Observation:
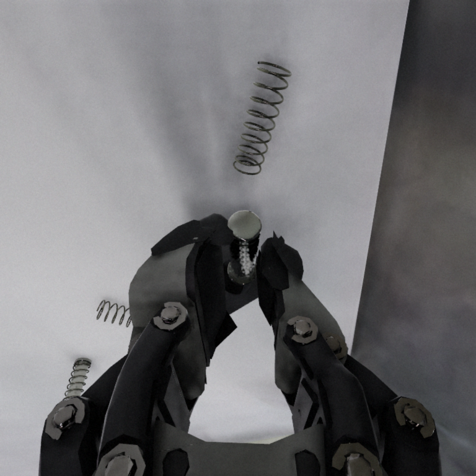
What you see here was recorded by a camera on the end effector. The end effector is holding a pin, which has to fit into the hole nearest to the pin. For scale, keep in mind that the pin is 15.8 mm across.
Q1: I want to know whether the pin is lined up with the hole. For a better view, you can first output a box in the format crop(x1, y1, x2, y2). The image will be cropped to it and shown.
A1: crop(180, 190, 330, 340)
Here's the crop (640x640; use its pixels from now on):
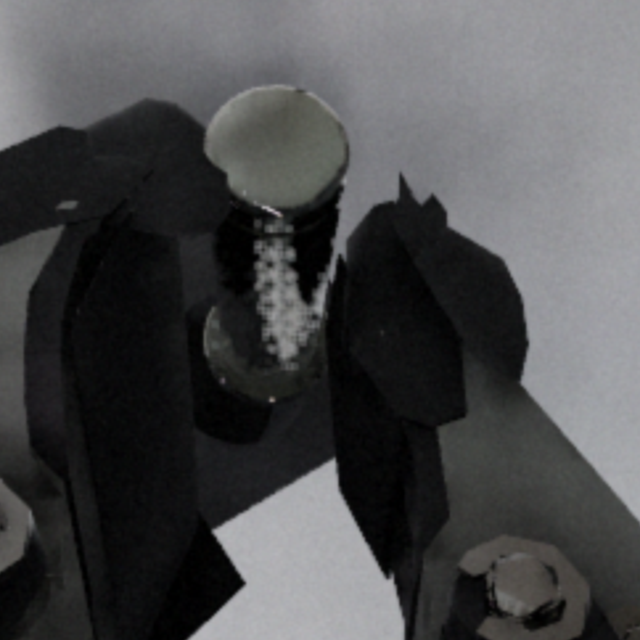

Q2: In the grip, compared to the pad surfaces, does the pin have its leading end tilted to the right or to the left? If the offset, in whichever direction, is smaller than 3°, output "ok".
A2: ok

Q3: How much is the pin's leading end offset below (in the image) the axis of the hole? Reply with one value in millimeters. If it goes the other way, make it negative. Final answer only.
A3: -0.2

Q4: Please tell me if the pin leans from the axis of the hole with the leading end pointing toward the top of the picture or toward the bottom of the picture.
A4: down

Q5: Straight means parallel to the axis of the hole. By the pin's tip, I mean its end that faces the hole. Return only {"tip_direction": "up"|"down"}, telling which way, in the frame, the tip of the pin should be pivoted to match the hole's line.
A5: {"tip_direction": "up"}

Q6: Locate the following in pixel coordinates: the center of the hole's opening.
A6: [239, 366]

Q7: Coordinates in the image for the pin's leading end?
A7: [268, 344]

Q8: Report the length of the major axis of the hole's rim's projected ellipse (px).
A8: 154

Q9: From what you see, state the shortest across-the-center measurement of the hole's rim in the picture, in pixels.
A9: 144

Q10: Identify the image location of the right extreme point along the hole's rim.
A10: [311, 371]

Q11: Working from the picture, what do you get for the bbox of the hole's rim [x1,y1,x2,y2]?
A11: [164, 293, 311, 443]

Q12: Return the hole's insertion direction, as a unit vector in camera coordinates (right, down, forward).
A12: [-0.28, 0.33, 0.90]

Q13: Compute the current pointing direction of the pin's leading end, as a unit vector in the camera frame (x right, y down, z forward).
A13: [0.00, 0.38, 0.93]

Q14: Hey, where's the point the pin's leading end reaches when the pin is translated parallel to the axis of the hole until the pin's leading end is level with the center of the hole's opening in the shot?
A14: [241, 365]

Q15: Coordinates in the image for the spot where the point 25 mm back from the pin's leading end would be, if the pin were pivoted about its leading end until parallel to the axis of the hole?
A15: [337, 289]
